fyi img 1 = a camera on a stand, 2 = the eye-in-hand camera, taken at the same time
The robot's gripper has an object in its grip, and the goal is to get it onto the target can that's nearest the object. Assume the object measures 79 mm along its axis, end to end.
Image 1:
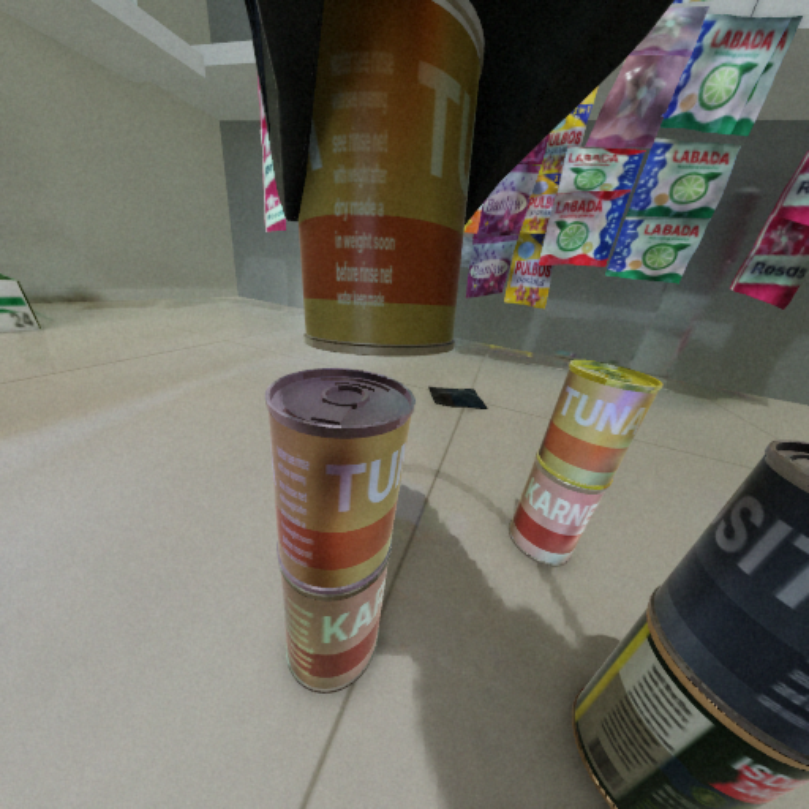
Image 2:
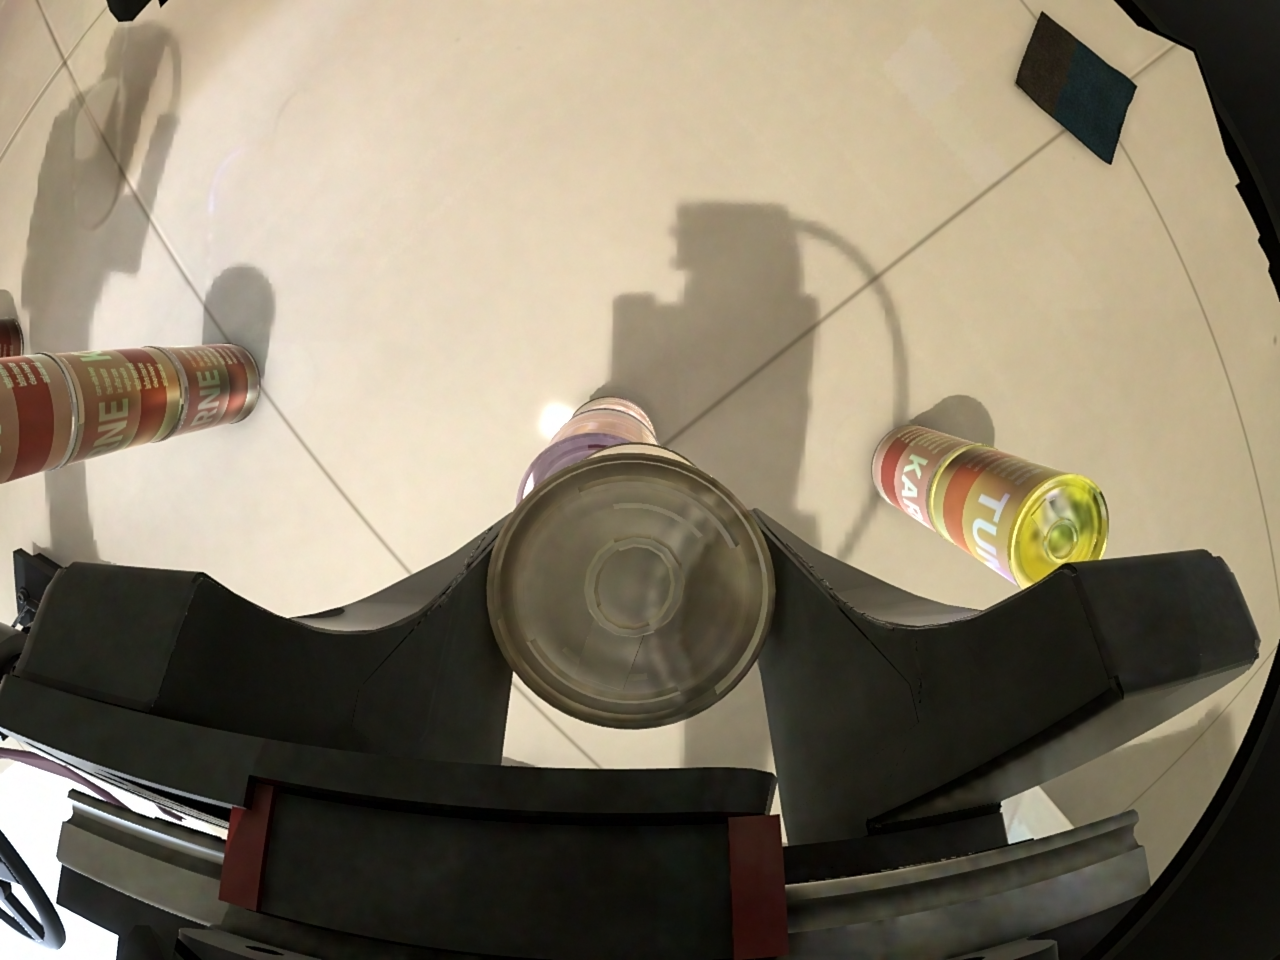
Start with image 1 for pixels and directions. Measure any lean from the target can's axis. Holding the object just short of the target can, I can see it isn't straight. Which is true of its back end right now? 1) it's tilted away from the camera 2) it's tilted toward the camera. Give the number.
1
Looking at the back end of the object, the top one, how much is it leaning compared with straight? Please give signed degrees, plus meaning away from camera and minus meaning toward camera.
+6°
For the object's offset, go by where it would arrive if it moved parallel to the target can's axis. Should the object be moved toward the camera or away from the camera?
toward the camera
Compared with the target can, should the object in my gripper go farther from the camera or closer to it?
It should go closer to the camera.
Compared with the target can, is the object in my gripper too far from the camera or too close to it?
It's too far from the camera.
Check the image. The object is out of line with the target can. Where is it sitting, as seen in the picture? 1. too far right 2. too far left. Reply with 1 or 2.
1
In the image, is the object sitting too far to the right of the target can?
Yes
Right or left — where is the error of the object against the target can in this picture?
Right
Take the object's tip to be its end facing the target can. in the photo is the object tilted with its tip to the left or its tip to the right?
right
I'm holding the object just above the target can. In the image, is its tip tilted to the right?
Yes
